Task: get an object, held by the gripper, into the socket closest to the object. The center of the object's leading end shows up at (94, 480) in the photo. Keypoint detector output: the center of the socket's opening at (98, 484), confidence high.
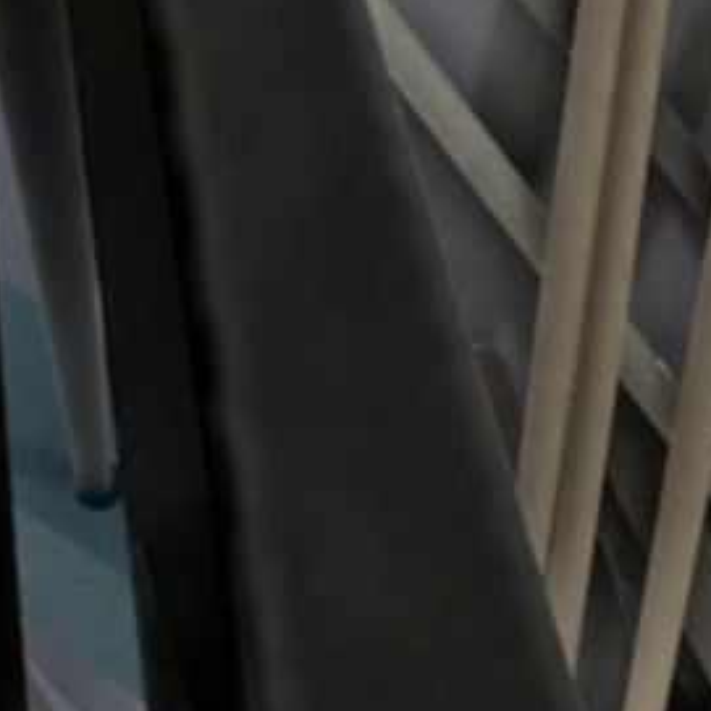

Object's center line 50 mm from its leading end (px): (79, 371)
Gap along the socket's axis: 2 mm
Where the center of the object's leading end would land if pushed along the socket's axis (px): (95, 486)
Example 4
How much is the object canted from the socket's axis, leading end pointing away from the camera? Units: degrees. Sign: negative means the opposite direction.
13
